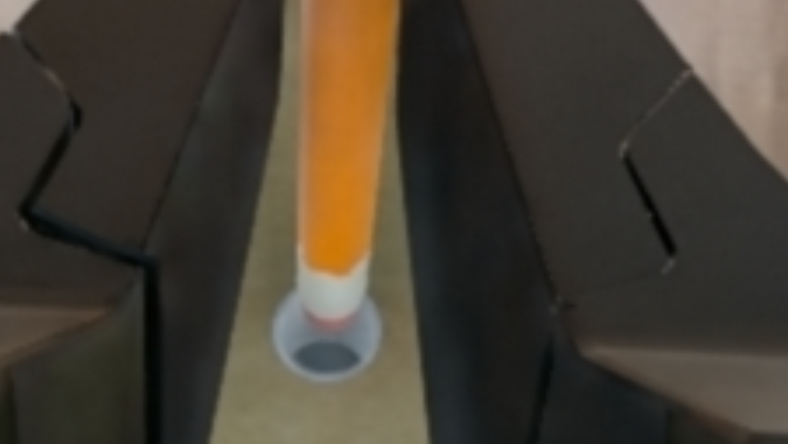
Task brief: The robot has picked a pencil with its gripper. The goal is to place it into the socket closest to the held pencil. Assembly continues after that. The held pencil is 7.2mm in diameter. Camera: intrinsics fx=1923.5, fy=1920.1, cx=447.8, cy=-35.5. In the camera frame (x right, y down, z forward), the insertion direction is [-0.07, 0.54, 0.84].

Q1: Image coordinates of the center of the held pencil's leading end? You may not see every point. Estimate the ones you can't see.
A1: (330, 304)
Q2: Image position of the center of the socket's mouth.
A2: (327, 329)
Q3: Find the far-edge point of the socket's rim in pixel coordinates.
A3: (329, 284)
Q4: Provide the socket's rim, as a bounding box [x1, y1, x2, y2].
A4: [278, 284, 375, 375]
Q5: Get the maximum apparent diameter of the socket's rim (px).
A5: 97 px
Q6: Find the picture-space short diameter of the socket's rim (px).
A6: 90 px
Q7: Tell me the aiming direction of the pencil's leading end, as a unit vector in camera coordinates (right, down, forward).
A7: [-0.07, 0.47, 0.88]
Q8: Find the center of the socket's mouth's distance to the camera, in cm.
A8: 21.3 cm
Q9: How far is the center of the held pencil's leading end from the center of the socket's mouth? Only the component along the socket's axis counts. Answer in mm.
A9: 2.8 mm
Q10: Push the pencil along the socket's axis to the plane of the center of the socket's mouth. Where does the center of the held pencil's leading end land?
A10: (329, 314)
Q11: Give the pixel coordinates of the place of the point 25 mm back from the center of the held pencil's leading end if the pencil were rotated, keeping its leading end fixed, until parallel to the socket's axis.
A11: (335, 204)
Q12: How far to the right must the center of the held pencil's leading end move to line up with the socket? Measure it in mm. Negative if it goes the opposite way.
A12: -0.2
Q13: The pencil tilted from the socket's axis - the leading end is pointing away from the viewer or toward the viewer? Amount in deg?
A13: away, 4°
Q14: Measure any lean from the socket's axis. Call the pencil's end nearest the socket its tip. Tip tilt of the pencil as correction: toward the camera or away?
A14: As correction, the tip should be tilted 4° toward the camera.
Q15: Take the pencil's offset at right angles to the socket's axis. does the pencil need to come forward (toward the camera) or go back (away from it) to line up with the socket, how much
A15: forward, 1.7 mm
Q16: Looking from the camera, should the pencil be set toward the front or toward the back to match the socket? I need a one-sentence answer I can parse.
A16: It should be set toward the front.
